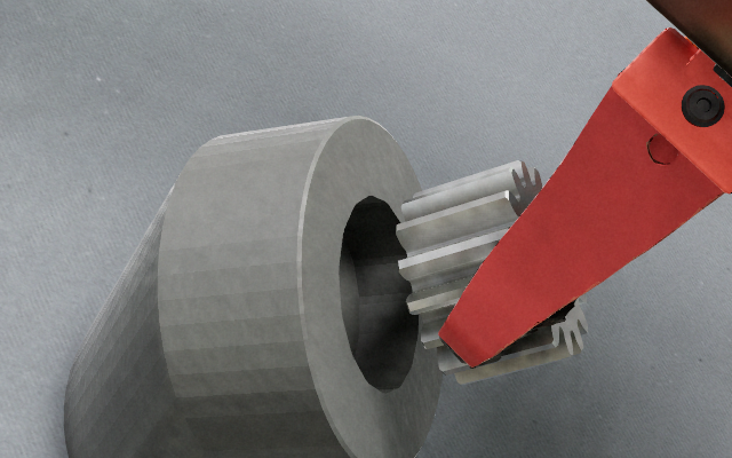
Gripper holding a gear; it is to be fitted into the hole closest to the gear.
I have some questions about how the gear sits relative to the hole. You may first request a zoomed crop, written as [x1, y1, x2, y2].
[250, 80, 580, 410]
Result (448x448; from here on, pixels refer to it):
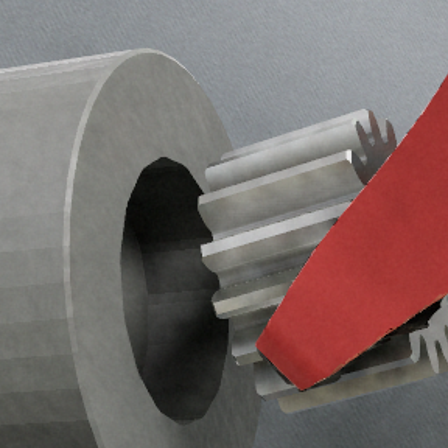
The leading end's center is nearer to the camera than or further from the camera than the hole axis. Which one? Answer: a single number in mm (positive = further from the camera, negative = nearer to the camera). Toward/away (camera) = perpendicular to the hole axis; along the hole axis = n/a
0
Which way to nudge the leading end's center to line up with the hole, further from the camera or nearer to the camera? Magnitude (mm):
0 mm
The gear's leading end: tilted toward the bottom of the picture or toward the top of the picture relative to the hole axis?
down
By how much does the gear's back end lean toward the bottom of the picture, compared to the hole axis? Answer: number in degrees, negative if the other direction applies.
-10
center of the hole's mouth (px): [178, 290]
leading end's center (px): [259, 283]
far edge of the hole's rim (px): [227, 285]
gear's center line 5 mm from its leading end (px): [287, 274]
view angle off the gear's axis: 69 degrees
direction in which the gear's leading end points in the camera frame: [-0.87, 0.27, 0.40]
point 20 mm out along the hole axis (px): [294, 279]
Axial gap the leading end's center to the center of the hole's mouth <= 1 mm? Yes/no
no
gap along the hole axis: 14 mm
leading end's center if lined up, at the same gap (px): [259, 282]
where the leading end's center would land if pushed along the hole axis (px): [177, 290]
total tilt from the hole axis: 10 degrees
